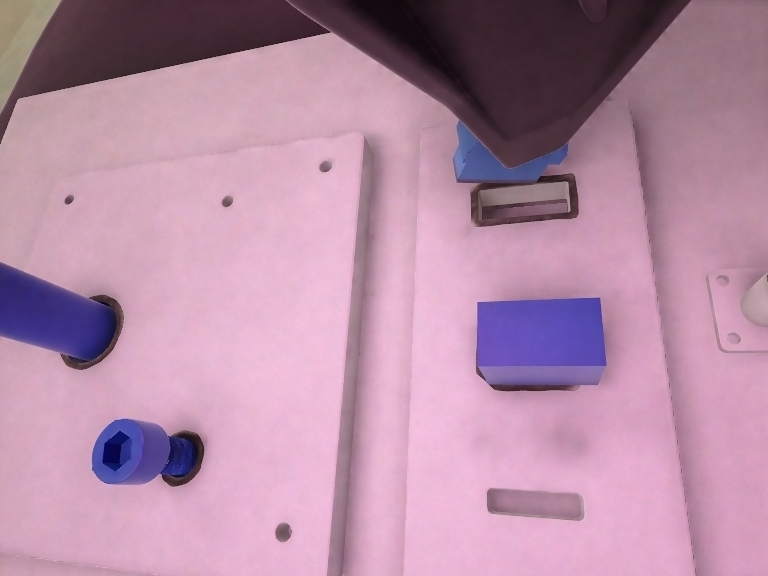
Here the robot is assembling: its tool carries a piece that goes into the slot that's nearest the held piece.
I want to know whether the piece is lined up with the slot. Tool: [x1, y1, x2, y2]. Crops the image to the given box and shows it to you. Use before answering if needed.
[390, 80, 620, 310]
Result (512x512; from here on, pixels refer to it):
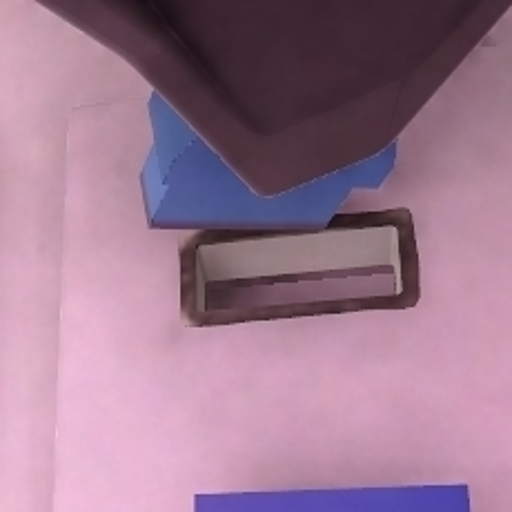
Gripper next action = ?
Swing the piece's upper end 25 degrees left and 3 degrees towards the camera, pivoting on its leading end. Twist it 9 degrees clockwise, as seen from its upper end. Move the piece 5.4 mm right and 4.6 mm towards the camera. Then push it straight in.
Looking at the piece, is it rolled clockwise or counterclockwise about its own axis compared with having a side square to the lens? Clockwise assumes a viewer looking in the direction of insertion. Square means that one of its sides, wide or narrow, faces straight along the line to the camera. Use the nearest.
Counterclockwise
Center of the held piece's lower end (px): (231, 203)
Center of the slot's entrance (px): (295, 267)
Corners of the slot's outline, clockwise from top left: (194, 241), (397, 220), (403, 294), (195, 312)
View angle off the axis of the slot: 30 degrees
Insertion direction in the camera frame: [0.29, 0.35, 0.89]
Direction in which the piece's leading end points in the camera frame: [-0.15, 0.41, 0.90]
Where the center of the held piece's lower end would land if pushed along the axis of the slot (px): (237, 238)
